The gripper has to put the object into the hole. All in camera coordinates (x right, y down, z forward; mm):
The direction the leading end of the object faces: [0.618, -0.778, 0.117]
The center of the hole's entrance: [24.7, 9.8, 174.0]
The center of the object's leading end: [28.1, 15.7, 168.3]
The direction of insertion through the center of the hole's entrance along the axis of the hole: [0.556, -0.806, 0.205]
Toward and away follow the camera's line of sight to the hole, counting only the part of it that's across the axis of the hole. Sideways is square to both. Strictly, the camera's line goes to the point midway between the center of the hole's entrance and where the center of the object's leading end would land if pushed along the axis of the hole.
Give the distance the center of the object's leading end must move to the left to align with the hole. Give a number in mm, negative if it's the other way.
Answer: 6.9

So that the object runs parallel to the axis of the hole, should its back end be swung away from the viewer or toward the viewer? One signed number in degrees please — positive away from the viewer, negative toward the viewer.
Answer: -4

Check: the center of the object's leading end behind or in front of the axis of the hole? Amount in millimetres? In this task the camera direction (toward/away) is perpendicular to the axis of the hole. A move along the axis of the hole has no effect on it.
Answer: in front, 3.8 mm

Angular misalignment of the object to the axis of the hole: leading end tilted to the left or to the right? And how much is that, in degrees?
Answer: right, 5 deg
